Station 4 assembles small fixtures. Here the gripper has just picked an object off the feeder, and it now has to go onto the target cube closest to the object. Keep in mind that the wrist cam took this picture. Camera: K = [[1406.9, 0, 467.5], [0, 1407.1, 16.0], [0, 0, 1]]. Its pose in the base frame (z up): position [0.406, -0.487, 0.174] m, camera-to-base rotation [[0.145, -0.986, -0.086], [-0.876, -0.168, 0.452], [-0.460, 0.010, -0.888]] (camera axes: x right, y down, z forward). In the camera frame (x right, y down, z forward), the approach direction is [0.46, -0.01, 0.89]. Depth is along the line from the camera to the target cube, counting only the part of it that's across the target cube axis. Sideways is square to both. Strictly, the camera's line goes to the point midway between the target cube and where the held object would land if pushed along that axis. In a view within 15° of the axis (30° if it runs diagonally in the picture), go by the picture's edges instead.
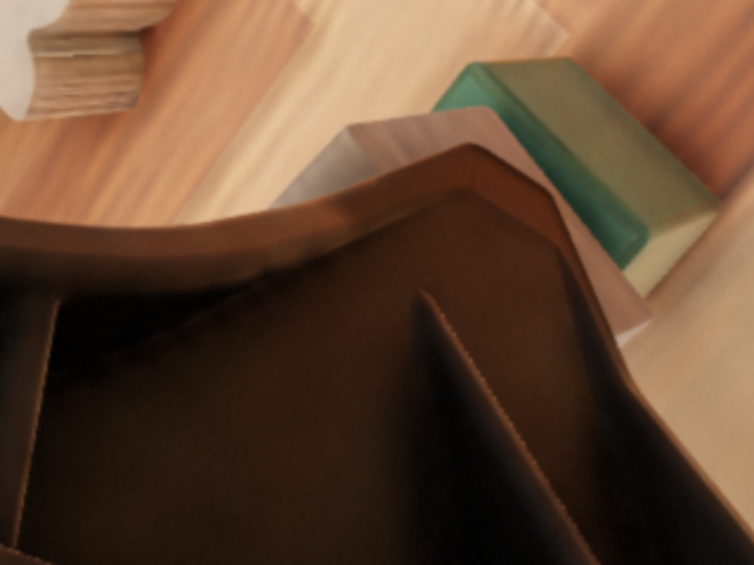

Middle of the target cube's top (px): (483, 233)
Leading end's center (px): (481, 289)
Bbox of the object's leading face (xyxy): [326, 102, 658, 474]
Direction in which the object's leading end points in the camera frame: [0.48, -0.01, 0.88]
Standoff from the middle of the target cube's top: 5.6 mm
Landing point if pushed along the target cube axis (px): (504, 280)
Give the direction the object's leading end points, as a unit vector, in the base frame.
[0.01, -0.02, -1.00]
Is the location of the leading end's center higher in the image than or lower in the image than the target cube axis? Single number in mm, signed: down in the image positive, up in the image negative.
5.9
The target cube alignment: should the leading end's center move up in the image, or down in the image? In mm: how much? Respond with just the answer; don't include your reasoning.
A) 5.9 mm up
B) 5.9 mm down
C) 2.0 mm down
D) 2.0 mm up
A
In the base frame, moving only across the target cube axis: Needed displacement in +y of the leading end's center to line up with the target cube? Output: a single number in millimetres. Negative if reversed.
3.5
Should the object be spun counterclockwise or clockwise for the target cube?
Counterclockwise
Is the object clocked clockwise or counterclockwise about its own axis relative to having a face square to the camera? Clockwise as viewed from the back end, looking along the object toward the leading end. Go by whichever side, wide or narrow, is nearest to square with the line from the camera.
Counterclockwise
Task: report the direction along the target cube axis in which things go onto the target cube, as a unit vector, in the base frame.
[0.00, 0.00, -1.00]
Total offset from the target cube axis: 5.9 mm
